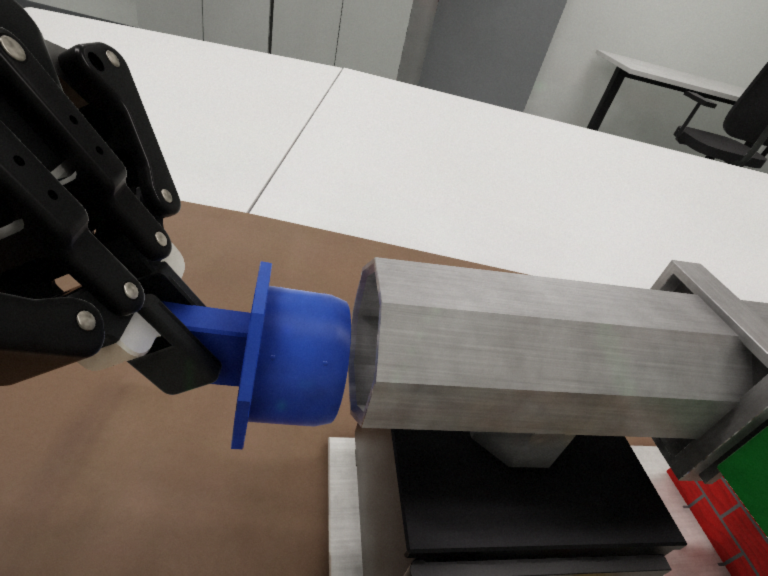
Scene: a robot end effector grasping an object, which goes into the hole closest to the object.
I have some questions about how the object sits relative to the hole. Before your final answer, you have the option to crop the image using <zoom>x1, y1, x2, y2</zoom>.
<zoom>160, 180, 480, 500</zoom>
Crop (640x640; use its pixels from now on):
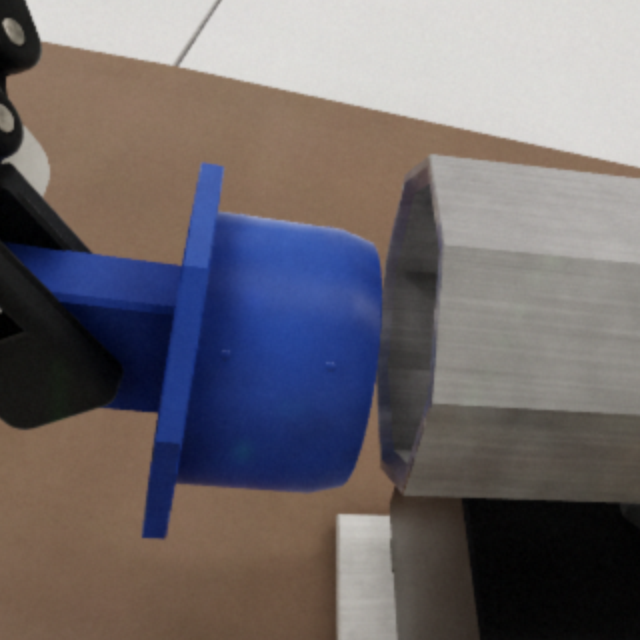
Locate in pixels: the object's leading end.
(354, 361)
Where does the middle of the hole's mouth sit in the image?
(403, 319)
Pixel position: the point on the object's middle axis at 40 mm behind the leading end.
(132, 336)
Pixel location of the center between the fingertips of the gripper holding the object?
(80, 368)
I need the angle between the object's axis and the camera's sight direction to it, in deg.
80 deg
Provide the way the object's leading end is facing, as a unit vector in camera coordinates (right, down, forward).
[0.96, 0.15, 0.25]
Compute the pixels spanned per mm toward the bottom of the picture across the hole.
5.5
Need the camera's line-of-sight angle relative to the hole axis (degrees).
80 deg
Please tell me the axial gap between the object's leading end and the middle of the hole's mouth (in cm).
0.75 cm
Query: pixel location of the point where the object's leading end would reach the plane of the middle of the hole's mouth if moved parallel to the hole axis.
(393, 363)
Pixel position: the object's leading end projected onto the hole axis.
(363, 316)
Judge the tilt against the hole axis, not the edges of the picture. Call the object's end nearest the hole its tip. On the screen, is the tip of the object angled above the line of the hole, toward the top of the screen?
No
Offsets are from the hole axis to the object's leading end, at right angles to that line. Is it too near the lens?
No
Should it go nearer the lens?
Yes
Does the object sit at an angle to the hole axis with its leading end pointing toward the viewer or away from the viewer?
Away
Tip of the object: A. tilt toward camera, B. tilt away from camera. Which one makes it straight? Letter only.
A
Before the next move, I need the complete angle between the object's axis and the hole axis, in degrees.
4 deg
